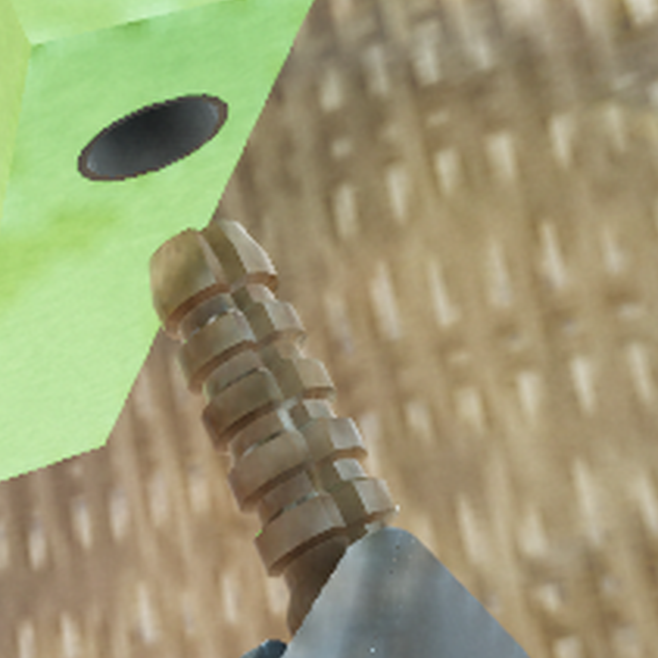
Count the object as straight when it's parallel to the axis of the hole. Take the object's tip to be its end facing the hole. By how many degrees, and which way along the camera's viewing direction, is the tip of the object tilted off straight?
6° away from the camera
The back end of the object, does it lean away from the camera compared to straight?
No
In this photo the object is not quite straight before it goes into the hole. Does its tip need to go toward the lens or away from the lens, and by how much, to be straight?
Toward the lens, 6°
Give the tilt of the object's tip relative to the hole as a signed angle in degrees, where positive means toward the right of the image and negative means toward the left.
-2°
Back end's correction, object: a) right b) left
b
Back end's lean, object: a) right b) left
a
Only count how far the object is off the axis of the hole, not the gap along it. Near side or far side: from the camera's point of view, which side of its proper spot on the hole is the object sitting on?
Far side
